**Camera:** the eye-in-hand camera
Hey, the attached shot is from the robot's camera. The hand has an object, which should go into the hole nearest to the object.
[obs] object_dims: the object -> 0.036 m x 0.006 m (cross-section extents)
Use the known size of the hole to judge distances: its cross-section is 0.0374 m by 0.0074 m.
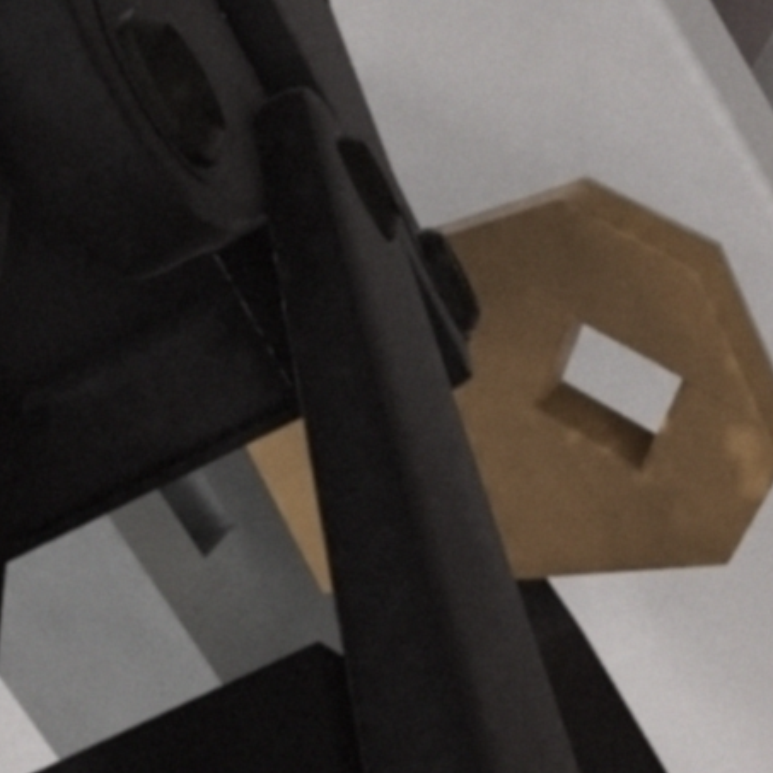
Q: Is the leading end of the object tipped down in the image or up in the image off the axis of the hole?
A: up
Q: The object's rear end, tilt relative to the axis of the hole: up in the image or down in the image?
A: down
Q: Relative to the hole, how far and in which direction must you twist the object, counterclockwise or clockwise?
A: Twist it 3° counterclockwise.
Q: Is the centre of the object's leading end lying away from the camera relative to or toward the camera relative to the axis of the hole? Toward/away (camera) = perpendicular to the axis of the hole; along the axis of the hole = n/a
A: toward
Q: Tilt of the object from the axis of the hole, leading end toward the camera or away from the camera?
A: away
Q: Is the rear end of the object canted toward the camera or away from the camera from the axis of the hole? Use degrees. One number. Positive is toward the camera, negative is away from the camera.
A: 6
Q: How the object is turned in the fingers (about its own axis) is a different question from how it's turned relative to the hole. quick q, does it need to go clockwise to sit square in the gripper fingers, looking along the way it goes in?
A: no
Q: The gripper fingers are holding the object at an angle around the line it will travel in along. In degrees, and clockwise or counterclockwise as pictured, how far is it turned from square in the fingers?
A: 2 degrees, clockwise
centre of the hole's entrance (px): (141, 423)
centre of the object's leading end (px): (268, 447)
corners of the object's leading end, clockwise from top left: (178, 321), (214, 298), (352, 563), (322, 594)
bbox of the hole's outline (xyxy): [40, 288, 235, 559]
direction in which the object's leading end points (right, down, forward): [-0.71, 0.23, 0.66]
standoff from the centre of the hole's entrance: 21 mm
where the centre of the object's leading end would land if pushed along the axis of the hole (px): (151, 489)
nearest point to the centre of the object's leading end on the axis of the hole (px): (255, 376)
